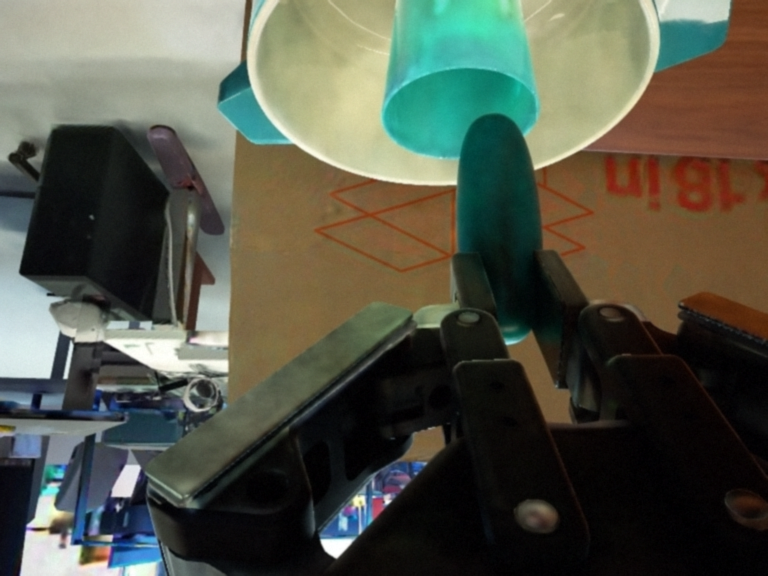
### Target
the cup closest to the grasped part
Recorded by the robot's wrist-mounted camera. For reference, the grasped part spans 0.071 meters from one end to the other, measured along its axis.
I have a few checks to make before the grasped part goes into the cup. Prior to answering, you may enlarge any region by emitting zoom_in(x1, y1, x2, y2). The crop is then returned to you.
zoom_in(368, 0, 768, 400)
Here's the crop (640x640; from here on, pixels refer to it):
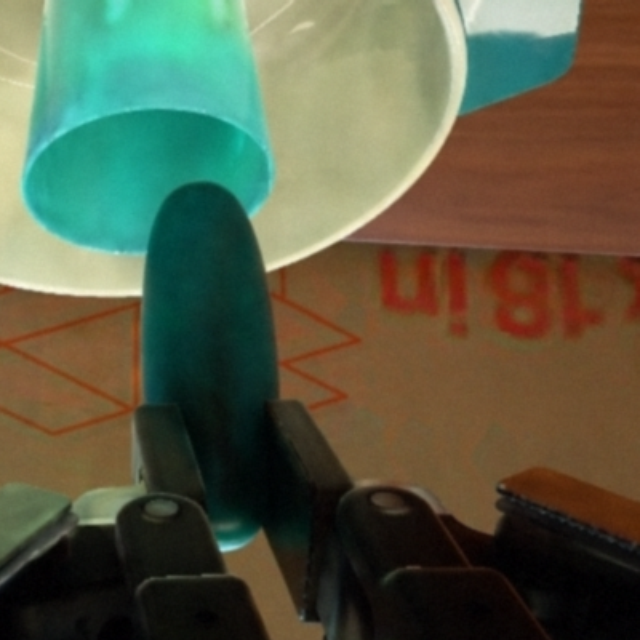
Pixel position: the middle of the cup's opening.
[146, 189]
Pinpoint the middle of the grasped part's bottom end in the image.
[197, 190]
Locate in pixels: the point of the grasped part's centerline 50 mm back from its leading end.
[211, 434]
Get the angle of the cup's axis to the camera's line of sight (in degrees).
56°
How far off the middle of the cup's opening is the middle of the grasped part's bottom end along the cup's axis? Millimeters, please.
1.3 mm
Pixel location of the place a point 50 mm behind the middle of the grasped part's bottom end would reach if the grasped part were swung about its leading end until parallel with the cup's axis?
[209, 433]
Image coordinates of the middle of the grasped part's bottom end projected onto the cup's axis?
[146, 194]
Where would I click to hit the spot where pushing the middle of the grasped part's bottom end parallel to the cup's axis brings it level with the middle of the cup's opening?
[197, 184]
